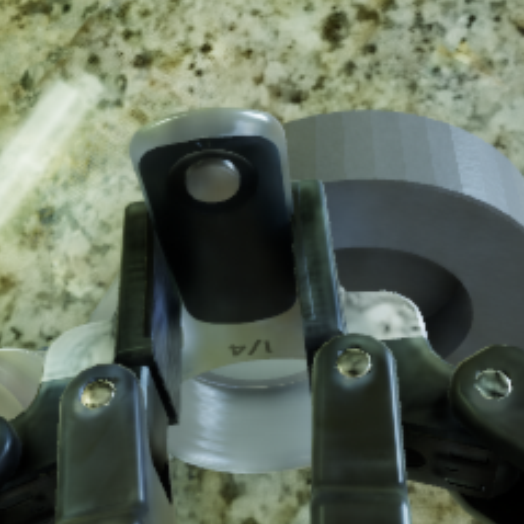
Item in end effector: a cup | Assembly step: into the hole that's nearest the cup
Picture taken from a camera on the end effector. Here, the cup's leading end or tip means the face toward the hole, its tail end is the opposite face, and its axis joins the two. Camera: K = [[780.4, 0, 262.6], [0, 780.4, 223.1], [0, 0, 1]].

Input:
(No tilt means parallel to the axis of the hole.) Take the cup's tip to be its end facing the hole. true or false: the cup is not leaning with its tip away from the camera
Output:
true
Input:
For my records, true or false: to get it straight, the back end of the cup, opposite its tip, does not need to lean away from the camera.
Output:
True
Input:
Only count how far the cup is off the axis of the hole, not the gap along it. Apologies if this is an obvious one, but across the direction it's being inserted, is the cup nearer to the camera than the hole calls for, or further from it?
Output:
nearer
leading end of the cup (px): (261, 335)
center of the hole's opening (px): (358, 322)
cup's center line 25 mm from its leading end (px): (267, 419)
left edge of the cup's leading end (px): (163, 343)
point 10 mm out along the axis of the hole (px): (360, 351)
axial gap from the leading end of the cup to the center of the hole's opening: 8.1 mm
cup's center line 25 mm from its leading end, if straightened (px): (257, 417)
